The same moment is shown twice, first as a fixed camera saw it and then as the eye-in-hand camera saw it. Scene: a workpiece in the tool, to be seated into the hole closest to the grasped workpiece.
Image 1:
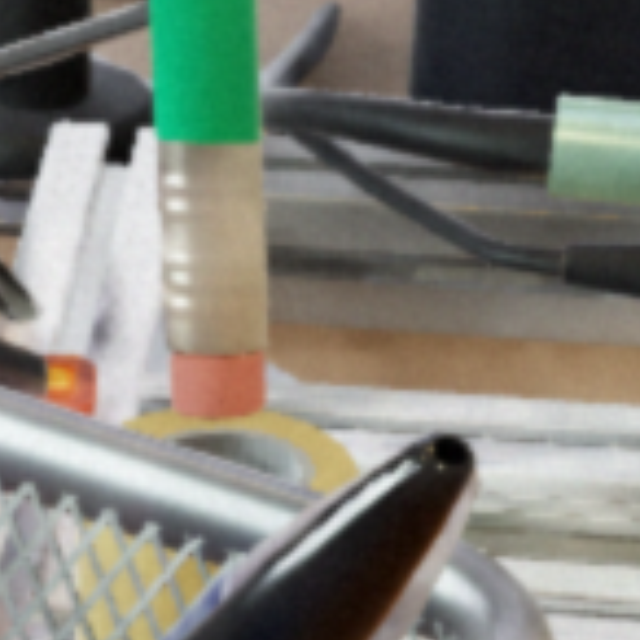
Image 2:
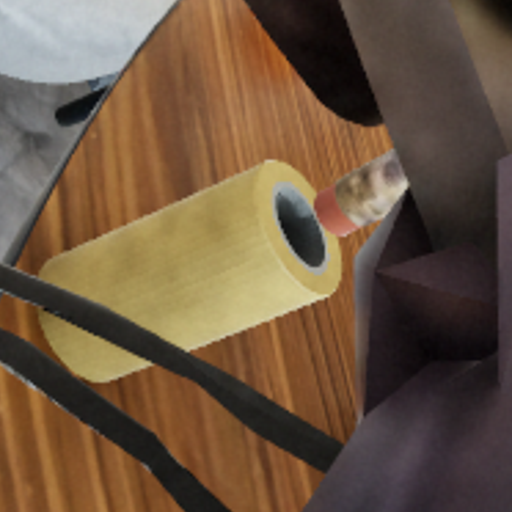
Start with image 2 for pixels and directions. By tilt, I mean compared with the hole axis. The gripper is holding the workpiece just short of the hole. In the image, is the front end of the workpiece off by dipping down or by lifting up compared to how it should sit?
down
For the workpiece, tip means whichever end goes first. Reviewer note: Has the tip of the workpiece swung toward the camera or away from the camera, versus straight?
The tip has swung 13° away from the camera.
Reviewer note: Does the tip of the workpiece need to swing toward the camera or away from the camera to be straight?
The tip needs to swing 13° toward the camera.
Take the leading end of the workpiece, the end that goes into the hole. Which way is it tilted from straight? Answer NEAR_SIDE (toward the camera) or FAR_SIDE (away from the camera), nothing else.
FAR_SIDE
